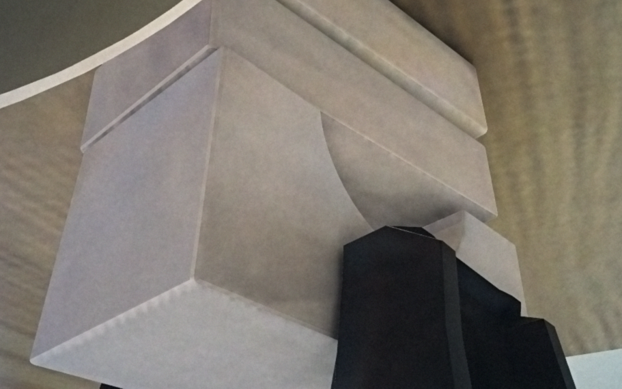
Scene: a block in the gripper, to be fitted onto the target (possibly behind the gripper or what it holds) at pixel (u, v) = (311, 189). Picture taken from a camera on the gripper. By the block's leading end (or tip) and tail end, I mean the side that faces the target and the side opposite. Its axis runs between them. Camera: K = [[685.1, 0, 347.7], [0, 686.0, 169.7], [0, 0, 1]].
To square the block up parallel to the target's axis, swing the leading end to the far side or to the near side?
near side
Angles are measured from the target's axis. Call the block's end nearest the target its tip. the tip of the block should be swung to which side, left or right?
left
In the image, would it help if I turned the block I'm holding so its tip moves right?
No
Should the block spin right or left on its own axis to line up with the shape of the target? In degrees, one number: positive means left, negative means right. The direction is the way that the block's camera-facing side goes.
+1
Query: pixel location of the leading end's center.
[322, 202]
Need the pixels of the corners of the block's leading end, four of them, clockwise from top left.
[82, 150], [224, 41], [516, 244], [380, 296]
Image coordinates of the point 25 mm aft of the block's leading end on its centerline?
[320, 367]
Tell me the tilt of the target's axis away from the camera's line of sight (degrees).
59°
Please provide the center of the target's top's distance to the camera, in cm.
10.4 cm
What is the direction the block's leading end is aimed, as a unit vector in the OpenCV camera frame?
[-0.01, -0.81, 0.58]
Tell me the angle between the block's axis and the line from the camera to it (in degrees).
57°
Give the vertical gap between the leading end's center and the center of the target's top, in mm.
2.5 mm
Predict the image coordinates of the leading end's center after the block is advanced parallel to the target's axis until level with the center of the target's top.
[322, 187]
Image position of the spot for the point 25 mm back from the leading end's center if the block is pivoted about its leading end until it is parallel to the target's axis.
[328, 370]
